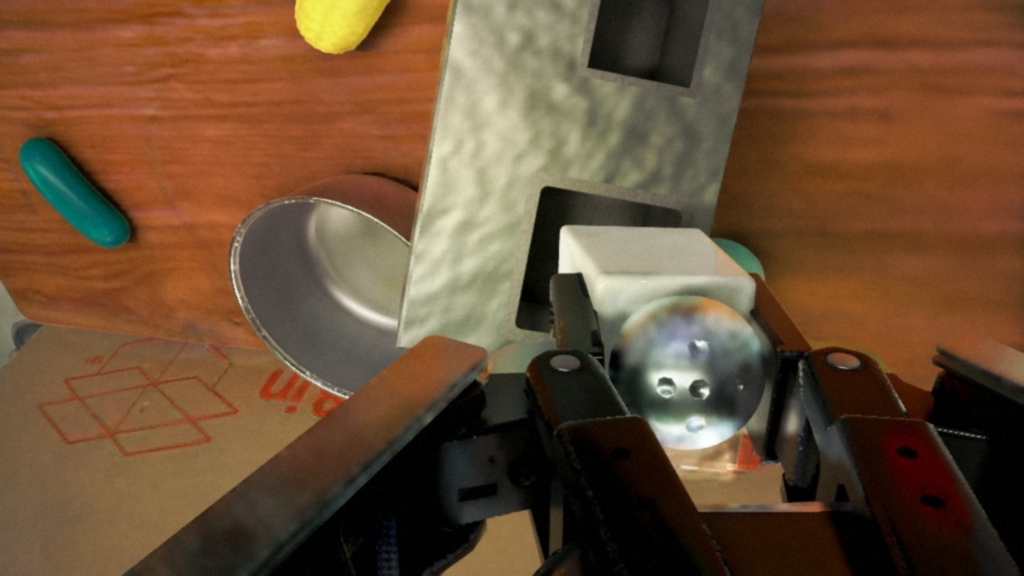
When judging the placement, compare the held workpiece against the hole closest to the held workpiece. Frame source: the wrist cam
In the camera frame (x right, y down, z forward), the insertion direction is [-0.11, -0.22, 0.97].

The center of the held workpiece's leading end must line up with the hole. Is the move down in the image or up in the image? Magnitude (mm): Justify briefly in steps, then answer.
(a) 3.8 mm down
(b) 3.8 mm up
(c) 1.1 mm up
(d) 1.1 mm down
Leading end at (627, 296), hole at (598, 269)
Gap along the axis ≈ 15.6 mm
Pushed straight in, it lands at (612, 283)
Its miss has a component of 13.9 px down in the image
Scale that way ≈ 3.7 px/mm
Offset = 13.9 / 3.7 = 3.8 mm
Final answer: b

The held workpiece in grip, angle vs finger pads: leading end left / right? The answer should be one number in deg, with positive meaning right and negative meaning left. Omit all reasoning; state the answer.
0

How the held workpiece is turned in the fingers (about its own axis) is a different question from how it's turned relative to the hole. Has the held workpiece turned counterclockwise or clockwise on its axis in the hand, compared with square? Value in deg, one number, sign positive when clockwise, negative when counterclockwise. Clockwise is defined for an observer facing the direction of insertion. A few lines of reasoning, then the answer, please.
Across its leading end, its midline runs from (557, 294) to (697, 298)
Square in the fingers, that would run from (557, 296) to (697, 296)
So it's rolled about 2° clockwise
Final answer: 2

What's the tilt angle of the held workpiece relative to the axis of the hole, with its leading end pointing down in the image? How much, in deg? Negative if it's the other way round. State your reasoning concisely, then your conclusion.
Leading end at (627, 296)
50 mm back along its center line: (665, 345)
If it were straight, that would be at (693, 356)
The difference has a component of 11.2 px up in the image
At about 5.1 px/mm, that's 11.2 / 5.1 = 2.2 mm
Its rear end leans asin(2.2 / 50) = 3° that way, so its leading end points down in the image
Final answer: 3

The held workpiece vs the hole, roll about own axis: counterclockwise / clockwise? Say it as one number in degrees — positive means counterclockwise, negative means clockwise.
9

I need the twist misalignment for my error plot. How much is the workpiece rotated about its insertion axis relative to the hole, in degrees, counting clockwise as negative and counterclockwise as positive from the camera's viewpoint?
9°

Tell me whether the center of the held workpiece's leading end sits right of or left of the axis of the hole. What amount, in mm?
Right, 4.0 mm

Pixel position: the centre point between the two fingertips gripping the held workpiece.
(652, 315)
